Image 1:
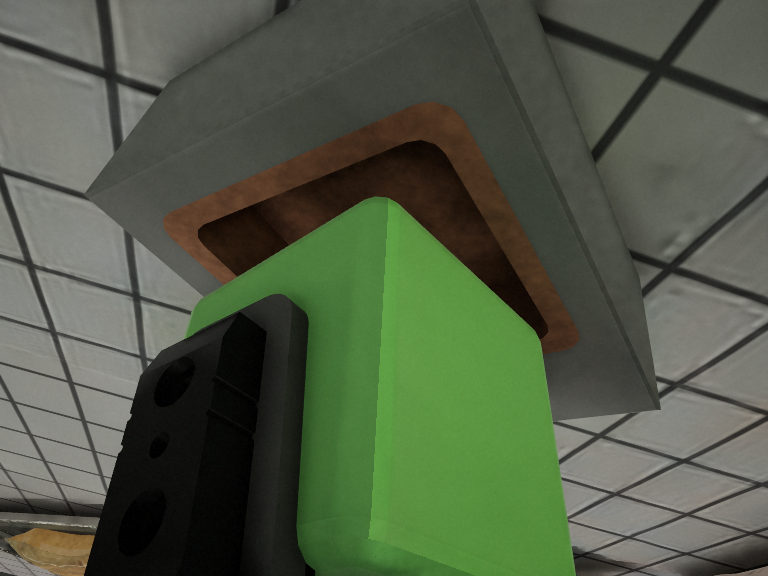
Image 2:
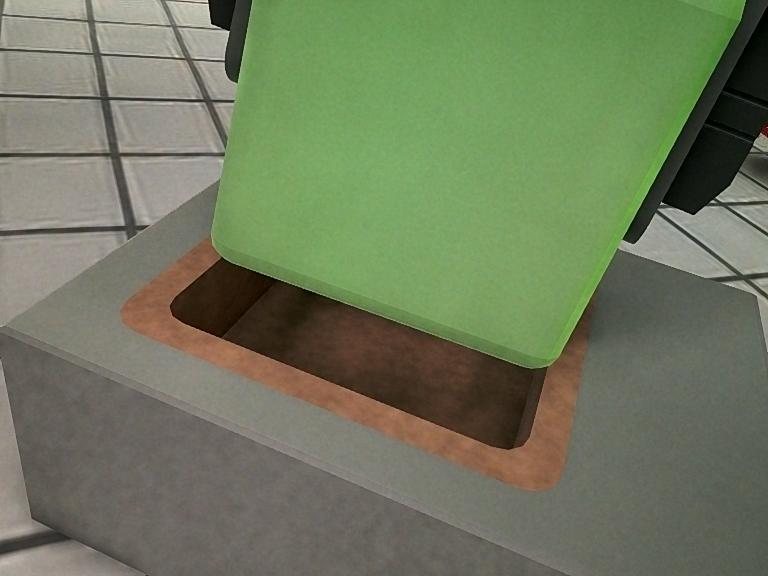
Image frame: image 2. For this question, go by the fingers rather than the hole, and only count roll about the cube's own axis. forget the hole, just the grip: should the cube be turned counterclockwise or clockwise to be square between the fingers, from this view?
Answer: clockwise

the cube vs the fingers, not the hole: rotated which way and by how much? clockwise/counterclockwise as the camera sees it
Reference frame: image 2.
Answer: counterclockwise, 8°

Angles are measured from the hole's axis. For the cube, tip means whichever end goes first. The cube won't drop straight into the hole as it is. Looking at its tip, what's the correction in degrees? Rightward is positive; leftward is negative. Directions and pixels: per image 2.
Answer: +6°

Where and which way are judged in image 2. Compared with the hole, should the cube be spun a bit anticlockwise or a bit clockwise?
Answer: clockwise

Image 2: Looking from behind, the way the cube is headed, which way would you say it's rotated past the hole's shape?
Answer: Counterclockwise.

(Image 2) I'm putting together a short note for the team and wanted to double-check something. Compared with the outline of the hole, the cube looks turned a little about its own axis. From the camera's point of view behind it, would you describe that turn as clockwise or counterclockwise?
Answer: Counterclockwise

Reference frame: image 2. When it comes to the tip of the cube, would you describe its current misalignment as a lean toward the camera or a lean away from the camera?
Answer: Toward
